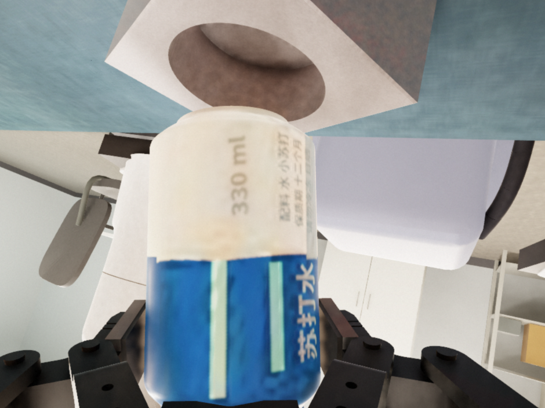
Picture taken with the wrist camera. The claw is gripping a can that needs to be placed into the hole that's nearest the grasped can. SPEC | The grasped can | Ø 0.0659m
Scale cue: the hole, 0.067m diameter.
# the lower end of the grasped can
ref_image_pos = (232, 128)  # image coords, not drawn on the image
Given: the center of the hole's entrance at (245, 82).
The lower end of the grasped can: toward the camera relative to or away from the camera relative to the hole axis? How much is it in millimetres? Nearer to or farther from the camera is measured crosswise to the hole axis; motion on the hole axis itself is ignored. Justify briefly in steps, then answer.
Leading end at (232, 128), hole at (245, 82)
Gap along the axis ≈ 21.4 mm
Pushed straight in, it lands at (245, 83)
Its miss has a component of 0.7 px away from the camera
Scale that way ≈ 1.27 px/mm
Offset = 0.7 / 1.27 = 0.6 mm
Answer: 0.6 mm away
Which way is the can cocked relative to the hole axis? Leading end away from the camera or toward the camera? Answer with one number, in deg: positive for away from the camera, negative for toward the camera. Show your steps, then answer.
If it were straight, the can would be seen about 66° from end-on
It's seen about 70° from end-on
Its tail end leans 70 - 66 = 4° away from the camera, so its leading end points toward the camera
Answer: -4
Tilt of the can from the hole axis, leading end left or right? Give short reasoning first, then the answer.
Leading end at (232, 128)
50 mm back along its center line: (232, 250)
If it were straight, that would be at (198, 245)
The difference has a component of 34.3 px right
At about 2.55 px/mm, that's 34.3 / 2.55 = 13.5 mm
Its tail end leans asin(13.5 / 50) = 16° that way, so its leading end points left
Answer: Left
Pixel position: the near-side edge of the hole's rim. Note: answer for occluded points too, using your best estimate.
(260, 29)
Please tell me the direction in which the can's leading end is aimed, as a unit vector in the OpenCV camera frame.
[0.00, -0.99, 0.11]
